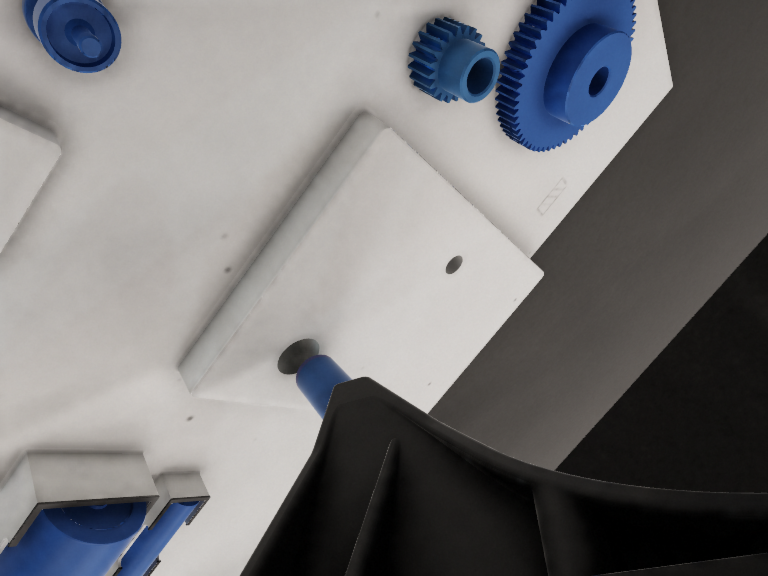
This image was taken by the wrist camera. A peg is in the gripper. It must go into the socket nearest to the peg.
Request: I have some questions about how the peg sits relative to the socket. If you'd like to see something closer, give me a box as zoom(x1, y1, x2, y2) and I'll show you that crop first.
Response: zoom(250, 310, 360, 420)
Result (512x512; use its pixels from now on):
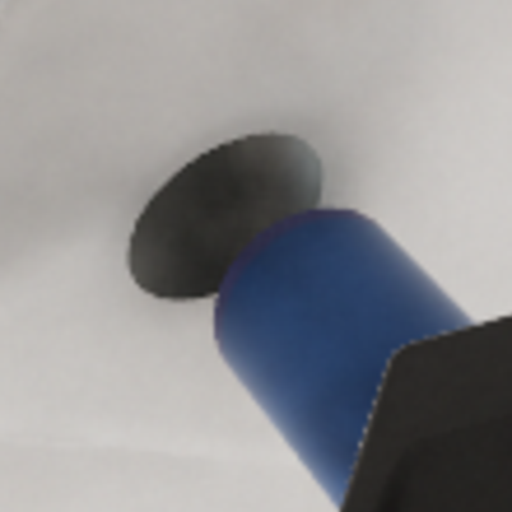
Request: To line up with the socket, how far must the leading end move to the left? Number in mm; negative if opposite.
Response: 1.3
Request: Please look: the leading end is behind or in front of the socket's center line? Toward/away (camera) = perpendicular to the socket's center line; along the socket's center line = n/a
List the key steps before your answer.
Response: Leading end at [307, 298], socket at [228, 218]
Gap along the axis ≈ 7.0 mm
Pushed straight in, it lands at [264, 239]
Its miss has a component of 37.7 px away from the viewer
Scale that way ≈ 7.44 px/mm
Offset = 37.7 / 7.44 = 5.1 mm
So: Behind
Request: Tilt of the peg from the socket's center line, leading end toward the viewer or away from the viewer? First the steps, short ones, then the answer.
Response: If it were straight, the peg would be seen about 56° from end-on
It's seen about 37° from end-on
Its rear end leans 56 - 37 = 19° toward the viewer, so its leading end points away from the viewer
So: Away
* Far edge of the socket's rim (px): [265, 268]
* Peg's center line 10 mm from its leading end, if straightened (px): [372, 386]
